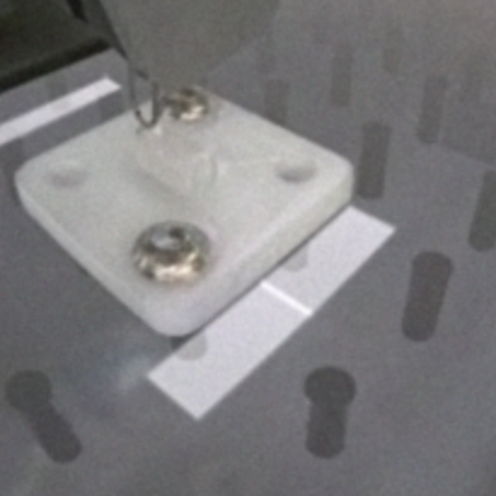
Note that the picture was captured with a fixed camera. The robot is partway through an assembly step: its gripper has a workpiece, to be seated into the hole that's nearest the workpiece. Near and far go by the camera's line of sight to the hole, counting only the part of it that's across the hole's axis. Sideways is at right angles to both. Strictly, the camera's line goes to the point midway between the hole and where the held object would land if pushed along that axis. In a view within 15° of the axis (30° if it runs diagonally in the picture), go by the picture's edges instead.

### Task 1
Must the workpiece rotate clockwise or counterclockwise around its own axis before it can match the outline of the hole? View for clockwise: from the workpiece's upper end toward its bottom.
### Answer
Counterclockwise

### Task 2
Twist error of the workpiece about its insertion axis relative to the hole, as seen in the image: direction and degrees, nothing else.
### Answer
clockwise 9°

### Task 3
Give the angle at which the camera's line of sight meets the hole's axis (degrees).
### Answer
56 degrees

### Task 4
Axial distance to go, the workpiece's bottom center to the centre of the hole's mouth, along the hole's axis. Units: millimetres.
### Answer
3.1 mm

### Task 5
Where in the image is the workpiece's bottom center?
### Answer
x=144, y=127

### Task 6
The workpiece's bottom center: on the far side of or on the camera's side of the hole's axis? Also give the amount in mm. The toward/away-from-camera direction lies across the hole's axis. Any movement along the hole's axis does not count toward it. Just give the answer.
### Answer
Camera's side, 1.2 mm

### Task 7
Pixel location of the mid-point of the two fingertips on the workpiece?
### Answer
x=152, y=18

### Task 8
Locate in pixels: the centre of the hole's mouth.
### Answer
x=175, y=137

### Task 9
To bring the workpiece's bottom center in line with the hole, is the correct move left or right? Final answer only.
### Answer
Right

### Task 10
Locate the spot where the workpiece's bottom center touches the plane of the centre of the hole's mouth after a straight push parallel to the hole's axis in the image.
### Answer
x=146, y=145
